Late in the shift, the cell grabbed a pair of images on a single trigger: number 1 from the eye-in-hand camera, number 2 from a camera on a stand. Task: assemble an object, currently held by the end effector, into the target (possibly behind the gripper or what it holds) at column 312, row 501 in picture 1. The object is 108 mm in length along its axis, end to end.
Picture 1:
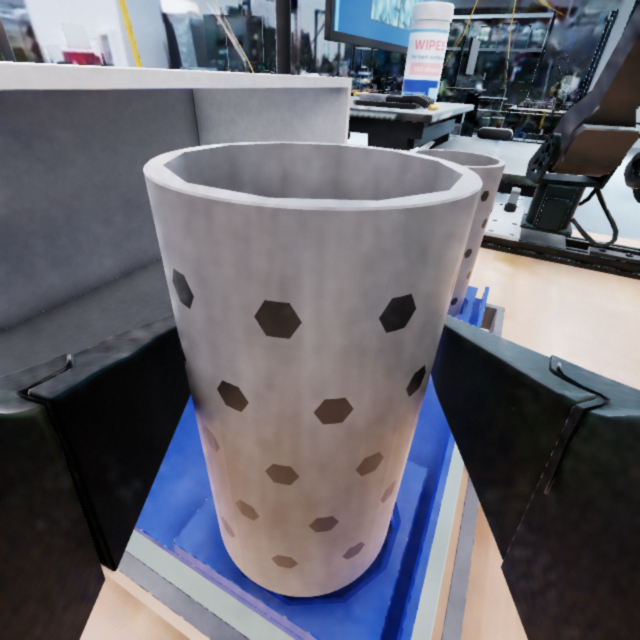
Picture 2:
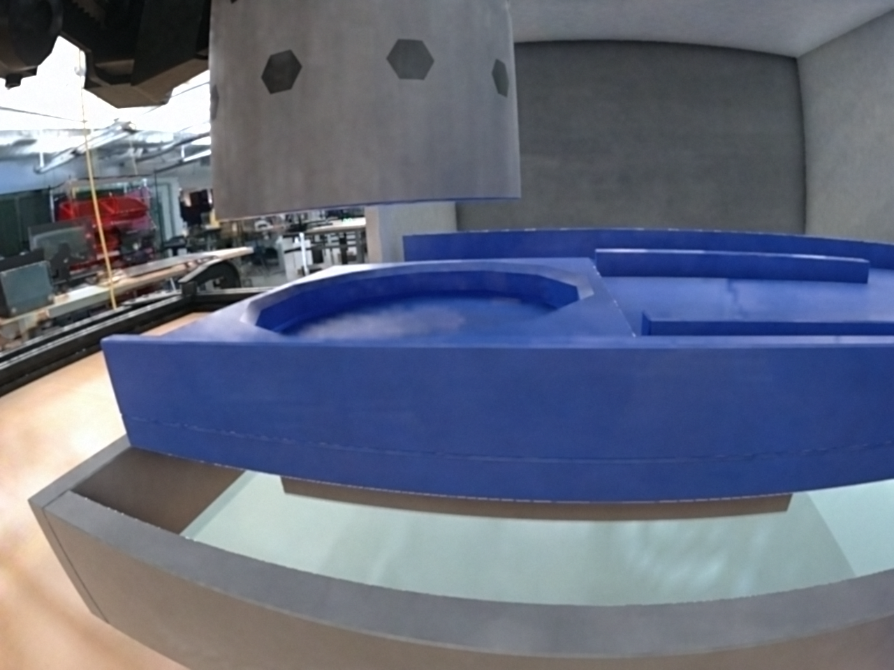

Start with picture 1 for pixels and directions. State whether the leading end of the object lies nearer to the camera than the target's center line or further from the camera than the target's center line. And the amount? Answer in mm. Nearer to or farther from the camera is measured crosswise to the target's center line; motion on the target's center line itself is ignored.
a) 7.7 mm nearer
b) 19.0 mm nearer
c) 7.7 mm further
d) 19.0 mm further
a

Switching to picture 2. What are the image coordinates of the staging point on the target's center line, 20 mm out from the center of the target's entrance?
(407, 183)

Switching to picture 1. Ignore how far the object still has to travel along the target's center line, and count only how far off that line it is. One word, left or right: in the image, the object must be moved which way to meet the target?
right

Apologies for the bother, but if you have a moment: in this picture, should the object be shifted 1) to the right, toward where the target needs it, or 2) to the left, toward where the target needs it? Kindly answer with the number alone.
1

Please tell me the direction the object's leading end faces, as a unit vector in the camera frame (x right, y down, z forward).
[-0.04, 0.84, 0.54]

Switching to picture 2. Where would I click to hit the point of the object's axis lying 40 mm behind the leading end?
(360, 13)

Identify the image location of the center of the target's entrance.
(415, 286)

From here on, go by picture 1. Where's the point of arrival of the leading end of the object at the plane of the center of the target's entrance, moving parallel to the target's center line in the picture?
(304, 521)

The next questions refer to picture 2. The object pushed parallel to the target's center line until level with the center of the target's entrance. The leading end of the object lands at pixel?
(375, 288)

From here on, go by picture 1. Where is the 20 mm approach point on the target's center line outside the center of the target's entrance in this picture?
(314, 471)

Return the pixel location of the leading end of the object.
(305, 497)

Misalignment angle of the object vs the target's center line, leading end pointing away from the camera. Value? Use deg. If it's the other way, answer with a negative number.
-1

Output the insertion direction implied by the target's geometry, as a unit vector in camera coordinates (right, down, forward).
[-0.04, 0.83, 0.56]

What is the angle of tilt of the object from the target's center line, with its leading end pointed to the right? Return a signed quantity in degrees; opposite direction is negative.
0

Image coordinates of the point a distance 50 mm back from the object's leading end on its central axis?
(308, 392)

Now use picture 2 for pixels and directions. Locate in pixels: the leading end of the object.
(367, 206)

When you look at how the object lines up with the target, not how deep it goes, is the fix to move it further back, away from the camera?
No

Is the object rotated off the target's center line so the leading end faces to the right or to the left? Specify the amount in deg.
Left, 1°
